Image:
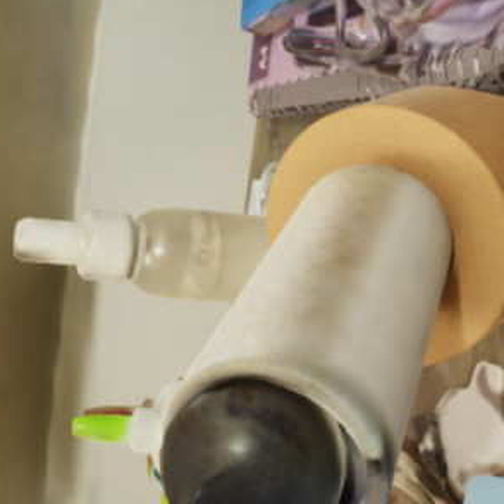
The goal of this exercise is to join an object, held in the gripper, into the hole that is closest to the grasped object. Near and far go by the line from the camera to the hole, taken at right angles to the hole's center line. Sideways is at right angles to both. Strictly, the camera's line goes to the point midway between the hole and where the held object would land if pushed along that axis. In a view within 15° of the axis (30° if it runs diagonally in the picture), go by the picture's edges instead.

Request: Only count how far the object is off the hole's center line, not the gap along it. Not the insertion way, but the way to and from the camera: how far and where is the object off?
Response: 3 mm too close to the camera

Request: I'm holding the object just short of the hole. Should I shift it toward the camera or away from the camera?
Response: I should shift it away from the camera.

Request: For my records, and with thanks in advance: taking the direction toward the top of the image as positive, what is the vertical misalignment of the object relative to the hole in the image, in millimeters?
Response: +2 mm

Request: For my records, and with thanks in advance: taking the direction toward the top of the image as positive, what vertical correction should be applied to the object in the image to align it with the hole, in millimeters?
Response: -2 mm

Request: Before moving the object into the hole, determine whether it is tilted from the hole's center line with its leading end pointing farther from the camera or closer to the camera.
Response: Farther

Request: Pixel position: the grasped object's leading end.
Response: [372, 236]

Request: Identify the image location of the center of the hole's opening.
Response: [379, 240]

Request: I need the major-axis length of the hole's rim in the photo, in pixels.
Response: 155 px

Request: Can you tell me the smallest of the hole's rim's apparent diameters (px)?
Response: 135 px

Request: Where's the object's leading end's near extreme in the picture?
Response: [436, 194]

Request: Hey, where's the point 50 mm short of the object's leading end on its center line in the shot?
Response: [334, 329]

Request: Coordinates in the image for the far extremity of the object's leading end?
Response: [313, 274]

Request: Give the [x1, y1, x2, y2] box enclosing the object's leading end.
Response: [296, 163, 452, 305]

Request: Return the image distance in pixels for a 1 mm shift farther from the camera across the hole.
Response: 3.2

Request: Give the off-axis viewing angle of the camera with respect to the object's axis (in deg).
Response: 26°

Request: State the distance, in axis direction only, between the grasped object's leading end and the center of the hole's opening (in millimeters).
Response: 8 mm

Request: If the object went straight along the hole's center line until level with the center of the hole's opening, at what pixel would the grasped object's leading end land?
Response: [385, 228]
